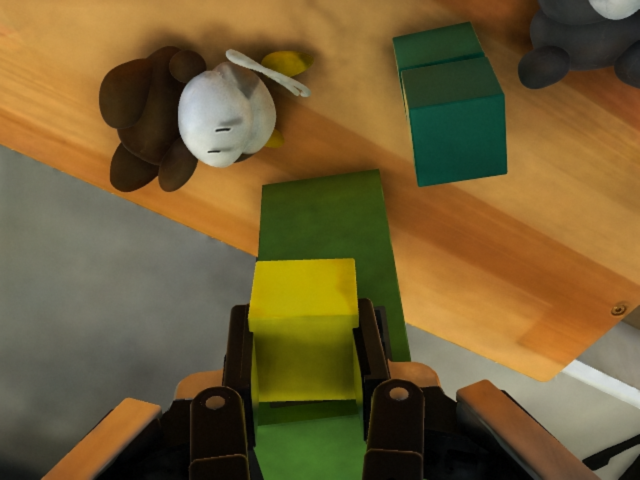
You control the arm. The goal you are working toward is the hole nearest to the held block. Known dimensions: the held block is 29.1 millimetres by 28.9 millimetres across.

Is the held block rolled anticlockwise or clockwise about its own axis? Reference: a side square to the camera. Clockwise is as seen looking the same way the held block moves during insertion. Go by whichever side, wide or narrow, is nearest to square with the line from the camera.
Clockwise
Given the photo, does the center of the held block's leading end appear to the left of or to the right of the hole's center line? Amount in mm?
7 mm left
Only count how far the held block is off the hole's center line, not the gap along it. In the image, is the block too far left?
Yes
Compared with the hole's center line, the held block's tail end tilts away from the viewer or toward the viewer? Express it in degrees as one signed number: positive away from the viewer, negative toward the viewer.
+7
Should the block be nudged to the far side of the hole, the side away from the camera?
Yes
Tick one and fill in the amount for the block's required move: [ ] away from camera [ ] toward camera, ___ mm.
Away from camera, 9 mm
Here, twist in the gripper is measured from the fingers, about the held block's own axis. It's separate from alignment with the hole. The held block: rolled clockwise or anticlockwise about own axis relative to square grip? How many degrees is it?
1° clockwise
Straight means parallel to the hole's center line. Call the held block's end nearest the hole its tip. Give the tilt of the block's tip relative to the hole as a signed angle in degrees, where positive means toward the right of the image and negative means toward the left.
-7°
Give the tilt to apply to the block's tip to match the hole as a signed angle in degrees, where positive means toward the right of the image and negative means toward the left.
+7°
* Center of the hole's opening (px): (330, 354)
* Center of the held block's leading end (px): (308, 368)
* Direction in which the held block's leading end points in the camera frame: [0.04, 0.87, 0.50]
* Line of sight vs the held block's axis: 50°
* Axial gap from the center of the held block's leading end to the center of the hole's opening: 5 mm
